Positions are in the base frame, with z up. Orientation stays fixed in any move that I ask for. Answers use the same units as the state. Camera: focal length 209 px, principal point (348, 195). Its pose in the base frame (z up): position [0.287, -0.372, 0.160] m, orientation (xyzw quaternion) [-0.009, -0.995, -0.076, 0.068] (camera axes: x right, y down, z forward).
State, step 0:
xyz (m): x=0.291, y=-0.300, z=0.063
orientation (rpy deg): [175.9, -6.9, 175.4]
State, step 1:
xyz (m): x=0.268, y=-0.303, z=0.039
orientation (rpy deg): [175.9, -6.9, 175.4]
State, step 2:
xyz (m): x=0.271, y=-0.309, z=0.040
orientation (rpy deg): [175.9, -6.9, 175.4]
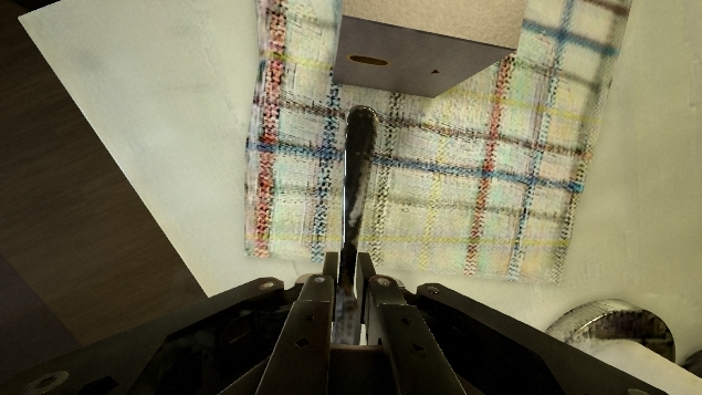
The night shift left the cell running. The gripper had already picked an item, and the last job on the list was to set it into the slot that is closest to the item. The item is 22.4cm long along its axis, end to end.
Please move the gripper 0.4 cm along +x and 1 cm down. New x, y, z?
x=0.275, y=-0.309, z=0.030

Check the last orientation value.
[175.9, -6.9, 175.4]
